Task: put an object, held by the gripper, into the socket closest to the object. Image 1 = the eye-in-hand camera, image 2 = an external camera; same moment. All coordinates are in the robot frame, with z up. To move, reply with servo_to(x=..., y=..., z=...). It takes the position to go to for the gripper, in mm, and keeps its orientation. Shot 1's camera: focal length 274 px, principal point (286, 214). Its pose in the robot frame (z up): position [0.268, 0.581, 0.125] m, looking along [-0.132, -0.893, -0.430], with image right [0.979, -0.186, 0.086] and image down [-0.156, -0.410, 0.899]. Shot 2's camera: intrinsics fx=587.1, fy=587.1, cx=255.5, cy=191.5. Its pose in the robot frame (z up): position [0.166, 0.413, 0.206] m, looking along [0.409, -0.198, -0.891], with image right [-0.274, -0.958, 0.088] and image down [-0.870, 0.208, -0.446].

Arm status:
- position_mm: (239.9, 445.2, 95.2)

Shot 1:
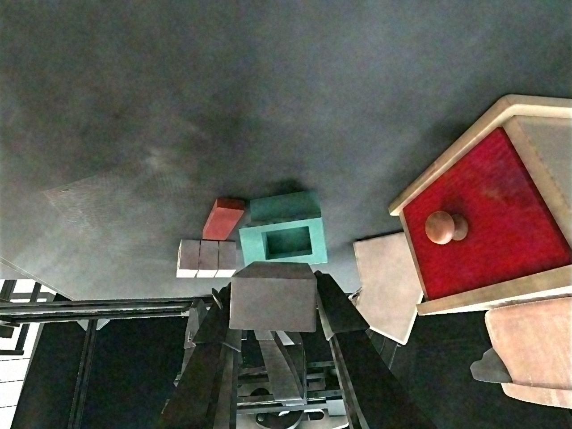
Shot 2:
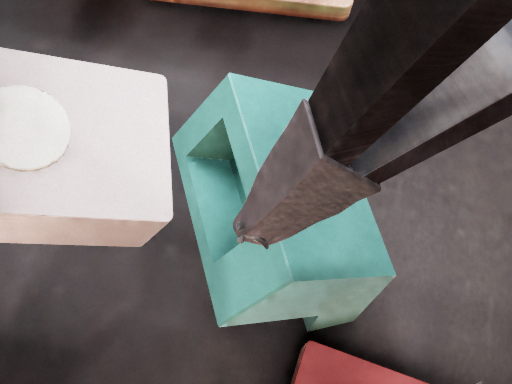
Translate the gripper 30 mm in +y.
servo_to(x=239.9, y=475.2, z=95.2)
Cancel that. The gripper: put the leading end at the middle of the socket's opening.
servo_to(x=243.5, y=428.6, z=66.3)
